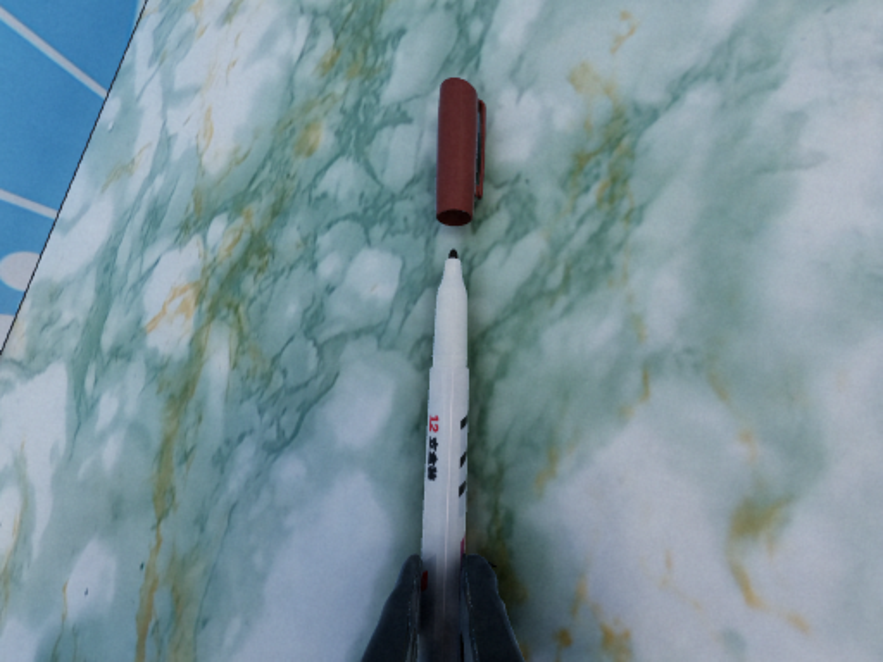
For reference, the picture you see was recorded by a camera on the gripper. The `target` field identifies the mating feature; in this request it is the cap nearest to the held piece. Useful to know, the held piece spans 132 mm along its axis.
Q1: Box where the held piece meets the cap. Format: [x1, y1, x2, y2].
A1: [320, 150, 530, 360]
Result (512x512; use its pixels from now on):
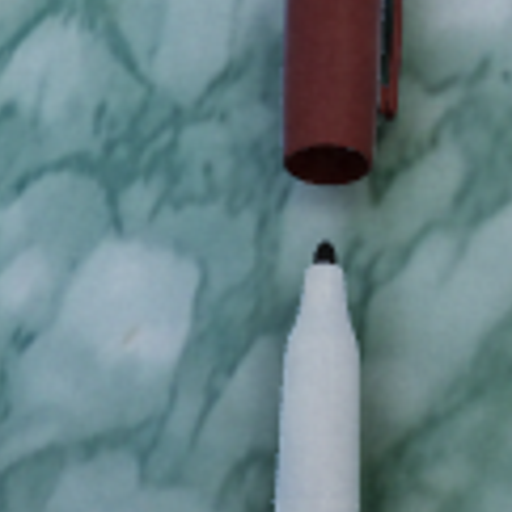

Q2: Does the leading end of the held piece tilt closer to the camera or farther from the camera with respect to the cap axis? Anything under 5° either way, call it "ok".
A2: ok

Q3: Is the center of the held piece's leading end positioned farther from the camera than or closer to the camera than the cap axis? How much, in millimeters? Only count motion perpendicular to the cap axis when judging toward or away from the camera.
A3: 2 mm closer

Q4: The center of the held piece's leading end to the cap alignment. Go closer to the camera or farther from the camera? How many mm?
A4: 2 mm farther
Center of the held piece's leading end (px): (325, 241)
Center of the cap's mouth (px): (327, 166)
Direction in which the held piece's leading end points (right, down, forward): [0.04, -0.98, 0.18]
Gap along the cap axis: 10 mm
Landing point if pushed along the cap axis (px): (328, 157)
